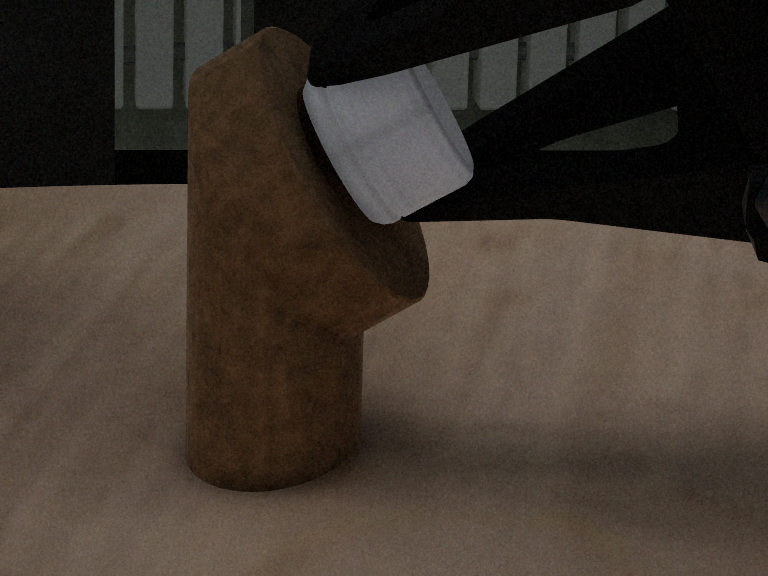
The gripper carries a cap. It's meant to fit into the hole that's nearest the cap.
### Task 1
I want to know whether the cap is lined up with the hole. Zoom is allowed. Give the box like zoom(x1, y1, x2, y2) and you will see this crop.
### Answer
zoom(190, 0, 520, 330)
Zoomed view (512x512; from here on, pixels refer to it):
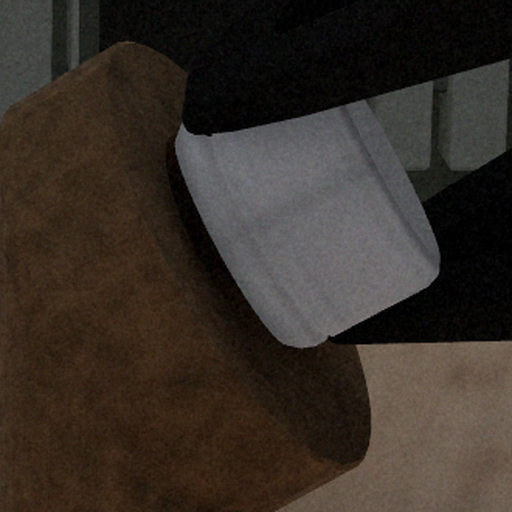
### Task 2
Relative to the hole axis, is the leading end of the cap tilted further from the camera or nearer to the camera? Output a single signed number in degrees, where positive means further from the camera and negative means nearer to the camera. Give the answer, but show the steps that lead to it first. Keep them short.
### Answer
Leading end at x=231, y=241
20 mm back along its center line: x=373, y=165
If it were straight, that would be at x=367, y=164
The difference has a component of 6.0 px further from the camera
At about 2.06 px/mm, that's 6.0 / 2.06 = 2.9 mm
Its rear end leans asin(2.9 / 20) = 8° that way, so its leading end points nearer to the camera
Answer: -8
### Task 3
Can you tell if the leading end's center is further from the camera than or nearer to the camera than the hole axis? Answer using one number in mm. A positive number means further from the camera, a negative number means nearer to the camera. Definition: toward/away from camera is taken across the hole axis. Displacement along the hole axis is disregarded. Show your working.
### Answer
Leading end at x=231, y=241, hole at x=242, y=252
Gap along the axis ≈ 2.3 mm
Pushed straight in, it lands at x=216, y=250
Its miss has a component of 22.3 px nearer to the camera
Scale that way ≈ 2.31 px/mm
Offset = 22.3 / 2.31 = 9.7 mm
Answer: -9.7
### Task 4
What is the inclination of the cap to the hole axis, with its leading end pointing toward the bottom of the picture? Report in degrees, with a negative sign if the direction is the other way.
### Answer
-1
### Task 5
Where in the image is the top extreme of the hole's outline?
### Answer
x=174, y=132
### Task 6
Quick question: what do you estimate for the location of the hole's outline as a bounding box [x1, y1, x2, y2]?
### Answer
[165, 132, 317, 373]
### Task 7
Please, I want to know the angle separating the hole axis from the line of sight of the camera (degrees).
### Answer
73
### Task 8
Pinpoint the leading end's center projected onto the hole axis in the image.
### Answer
x=258, y=243
